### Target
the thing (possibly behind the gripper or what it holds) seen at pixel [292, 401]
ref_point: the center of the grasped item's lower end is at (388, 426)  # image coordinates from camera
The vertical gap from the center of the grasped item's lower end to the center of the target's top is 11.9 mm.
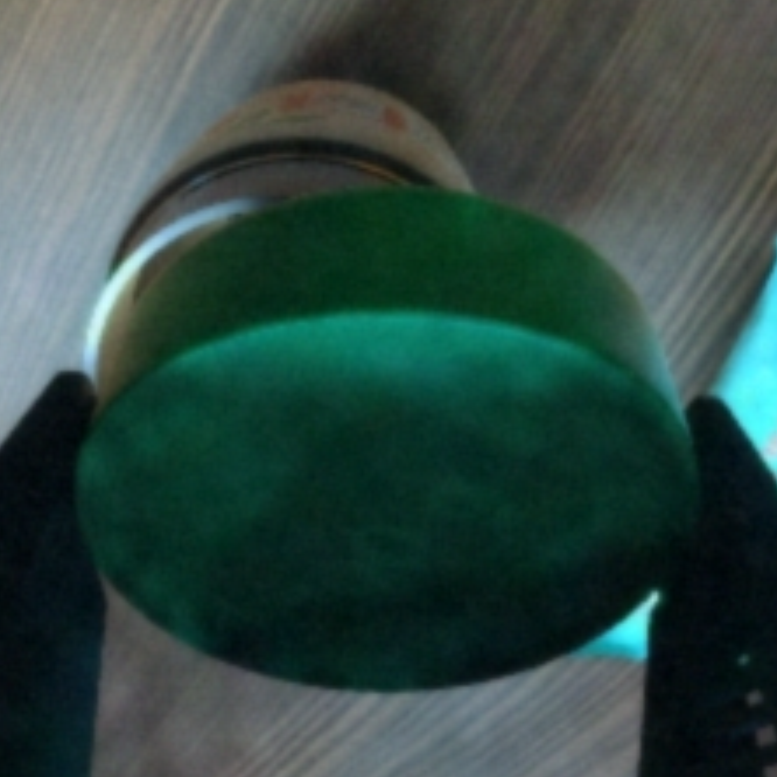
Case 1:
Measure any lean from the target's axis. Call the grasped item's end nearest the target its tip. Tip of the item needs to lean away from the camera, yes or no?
Yes

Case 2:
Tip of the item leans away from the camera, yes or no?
No

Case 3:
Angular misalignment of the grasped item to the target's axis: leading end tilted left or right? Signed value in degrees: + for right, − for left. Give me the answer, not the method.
0

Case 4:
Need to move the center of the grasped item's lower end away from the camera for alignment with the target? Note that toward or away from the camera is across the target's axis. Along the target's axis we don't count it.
yes

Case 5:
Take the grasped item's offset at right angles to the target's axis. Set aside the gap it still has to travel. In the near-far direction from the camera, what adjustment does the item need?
Move it farther from the camera.

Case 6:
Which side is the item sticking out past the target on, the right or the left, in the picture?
right
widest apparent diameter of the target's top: 427 px
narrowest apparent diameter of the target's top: 365 px
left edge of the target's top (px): (83, 378)
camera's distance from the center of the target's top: 11.7 cm
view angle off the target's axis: 30 deg
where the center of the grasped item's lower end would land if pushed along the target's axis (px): (386, 380)
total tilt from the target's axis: 14 deg
